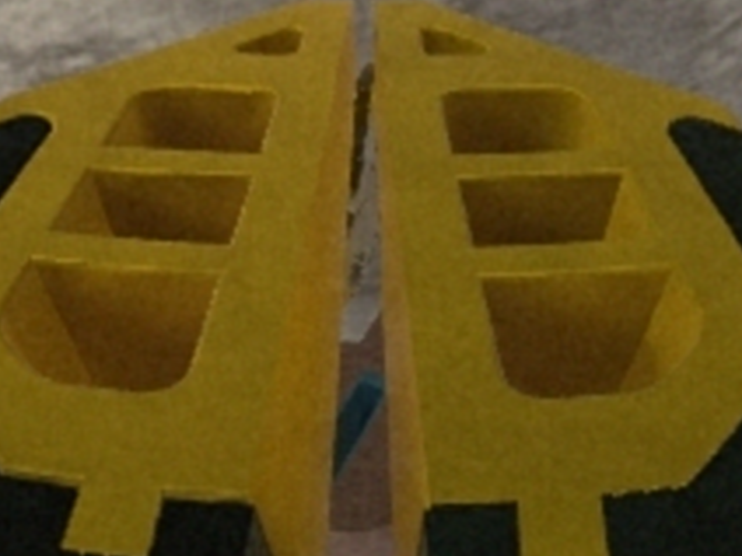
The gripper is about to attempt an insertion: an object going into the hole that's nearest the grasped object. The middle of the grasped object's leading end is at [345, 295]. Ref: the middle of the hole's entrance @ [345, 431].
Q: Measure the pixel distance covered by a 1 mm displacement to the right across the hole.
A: 7.7
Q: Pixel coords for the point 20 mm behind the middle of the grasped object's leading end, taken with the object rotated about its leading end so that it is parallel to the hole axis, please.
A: [341, 187]
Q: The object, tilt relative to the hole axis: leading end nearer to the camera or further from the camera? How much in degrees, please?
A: nearer, 14 deg
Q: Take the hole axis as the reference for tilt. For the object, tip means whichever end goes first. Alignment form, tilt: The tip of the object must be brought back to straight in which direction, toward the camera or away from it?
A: The tip must be brought back 14° away from the camera.
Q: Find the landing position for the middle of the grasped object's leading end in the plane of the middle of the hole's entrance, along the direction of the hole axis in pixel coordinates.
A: [349, 396]
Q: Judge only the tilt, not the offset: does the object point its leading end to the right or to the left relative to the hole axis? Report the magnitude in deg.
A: left, 7 deg
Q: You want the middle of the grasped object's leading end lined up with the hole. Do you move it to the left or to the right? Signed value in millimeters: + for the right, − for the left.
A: -0.8
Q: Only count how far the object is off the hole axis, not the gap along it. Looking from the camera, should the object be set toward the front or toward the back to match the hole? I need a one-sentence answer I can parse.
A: It should be set toward the front.
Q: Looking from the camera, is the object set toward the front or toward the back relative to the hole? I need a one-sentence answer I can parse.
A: It is set toward the back.
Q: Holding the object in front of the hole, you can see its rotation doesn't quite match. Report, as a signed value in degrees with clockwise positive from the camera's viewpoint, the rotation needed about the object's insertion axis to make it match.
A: +4 degrees
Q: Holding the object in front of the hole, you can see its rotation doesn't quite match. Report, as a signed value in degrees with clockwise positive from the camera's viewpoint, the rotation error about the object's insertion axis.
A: -4 degrees
